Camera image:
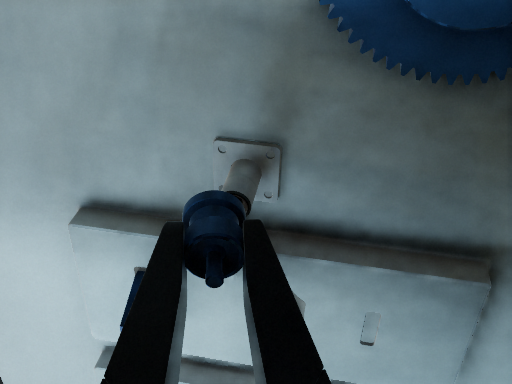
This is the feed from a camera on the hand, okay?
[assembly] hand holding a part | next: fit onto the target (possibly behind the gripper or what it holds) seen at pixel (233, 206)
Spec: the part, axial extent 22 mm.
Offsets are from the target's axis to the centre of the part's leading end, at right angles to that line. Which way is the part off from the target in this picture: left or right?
left

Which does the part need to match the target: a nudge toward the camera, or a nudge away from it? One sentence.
It needs a nudge toward the camera.

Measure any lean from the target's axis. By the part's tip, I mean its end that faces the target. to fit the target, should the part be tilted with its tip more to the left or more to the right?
right
